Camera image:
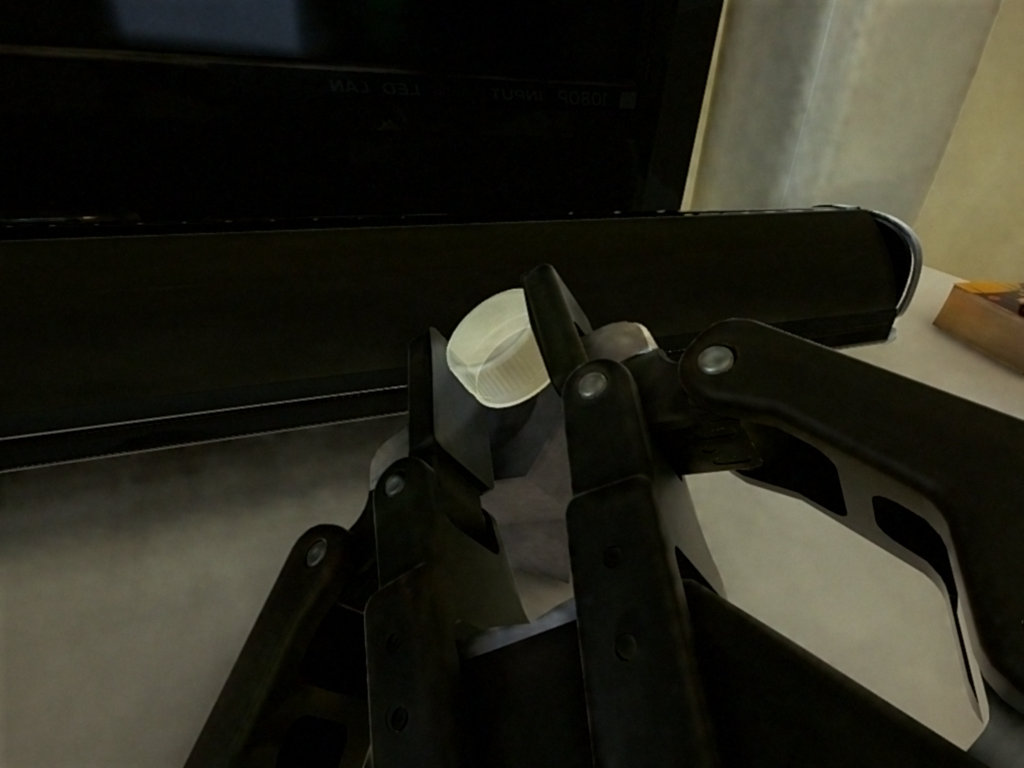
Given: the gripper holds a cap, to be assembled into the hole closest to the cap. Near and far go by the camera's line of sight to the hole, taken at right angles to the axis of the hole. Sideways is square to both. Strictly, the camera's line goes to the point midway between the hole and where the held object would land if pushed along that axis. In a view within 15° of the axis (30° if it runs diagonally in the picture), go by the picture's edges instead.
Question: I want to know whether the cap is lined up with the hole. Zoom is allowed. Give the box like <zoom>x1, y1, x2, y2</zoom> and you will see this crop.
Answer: <zoom>330, 120, 660, 450</zoom>
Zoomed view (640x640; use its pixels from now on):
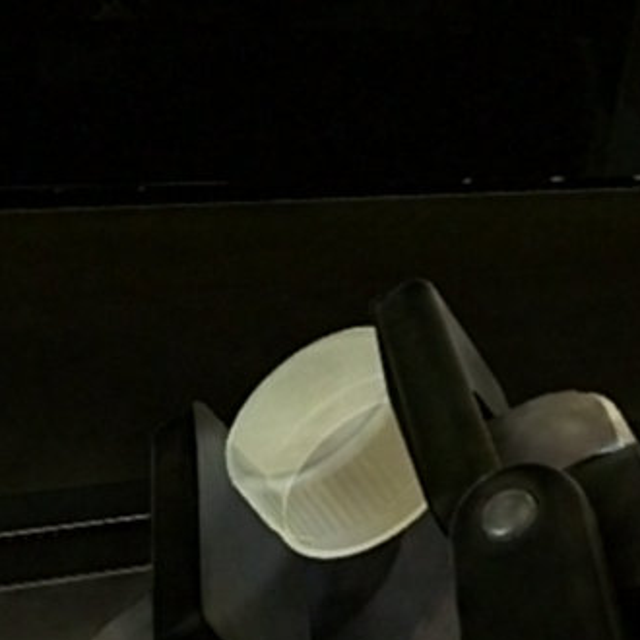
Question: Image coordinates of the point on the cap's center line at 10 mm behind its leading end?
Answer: (325, 418)
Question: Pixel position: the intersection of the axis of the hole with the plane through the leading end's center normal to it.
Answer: (283, 524)
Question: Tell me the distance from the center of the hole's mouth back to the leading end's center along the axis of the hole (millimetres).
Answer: 5.9 mm
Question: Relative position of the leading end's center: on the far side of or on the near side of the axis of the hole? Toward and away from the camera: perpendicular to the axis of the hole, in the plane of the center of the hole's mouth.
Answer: near side
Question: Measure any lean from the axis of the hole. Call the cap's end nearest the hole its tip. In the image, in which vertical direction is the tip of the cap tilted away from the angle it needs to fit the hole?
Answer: Down
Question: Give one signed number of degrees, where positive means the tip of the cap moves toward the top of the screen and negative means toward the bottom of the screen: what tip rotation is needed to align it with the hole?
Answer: 4
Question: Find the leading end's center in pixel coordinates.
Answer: (368, 472)
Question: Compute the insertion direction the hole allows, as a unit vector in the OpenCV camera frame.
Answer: [0.50, 0.49, 0.71]
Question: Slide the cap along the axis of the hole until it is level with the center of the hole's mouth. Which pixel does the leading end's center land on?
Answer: (390, 495)
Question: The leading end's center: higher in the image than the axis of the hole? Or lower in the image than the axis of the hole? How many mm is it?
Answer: higher, 12.2 mm
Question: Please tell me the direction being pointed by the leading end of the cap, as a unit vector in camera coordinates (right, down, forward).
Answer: [0.52, 0.62, 0.59]
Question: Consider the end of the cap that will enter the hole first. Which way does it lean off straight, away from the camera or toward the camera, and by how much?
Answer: Toward the camera, 9°
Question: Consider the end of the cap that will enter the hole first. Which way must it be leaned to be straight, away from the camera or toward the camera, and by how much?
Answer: Away from the camera, 9°
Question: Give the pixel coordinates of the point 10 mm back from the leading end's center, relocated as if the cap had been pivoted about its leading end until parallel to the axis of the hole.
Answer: (327, 428)
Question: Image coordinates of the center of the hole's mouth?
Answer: (308, 546)
